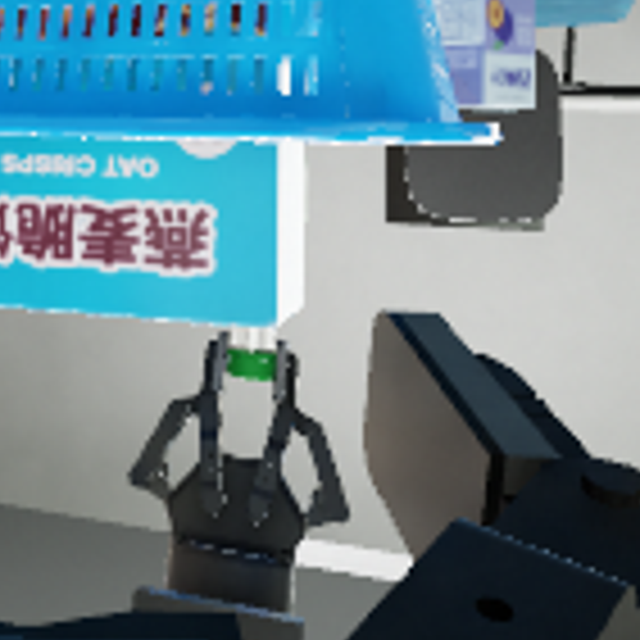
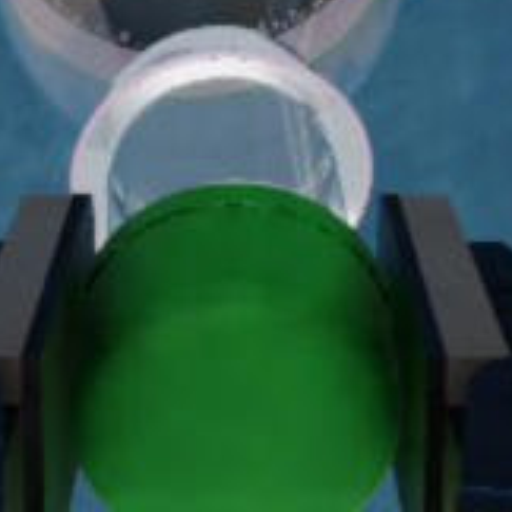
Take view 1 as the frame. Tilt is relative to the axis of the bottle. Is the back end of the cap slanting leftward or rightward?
It slants leftward.
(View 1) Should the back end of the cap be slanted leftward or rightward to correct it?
It should be slanted rightward.
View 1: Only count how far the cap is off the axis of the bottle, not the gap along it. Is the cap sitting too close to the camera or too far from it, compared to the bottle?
Too far
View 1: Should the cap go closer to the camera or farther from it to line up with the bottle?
Closer
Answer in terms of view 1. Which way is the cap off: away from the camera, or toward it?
away
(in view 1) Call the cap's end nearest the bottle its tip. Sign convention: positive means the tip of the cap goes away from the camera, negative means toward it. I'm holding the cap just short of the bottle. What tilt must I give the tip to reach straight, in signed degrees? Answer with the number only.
-5
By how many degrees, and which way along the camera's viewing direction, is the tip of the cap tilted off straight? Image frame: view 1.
5° away from the camera
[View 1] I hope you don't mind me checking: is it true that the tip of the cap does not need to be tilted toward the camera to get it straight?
No
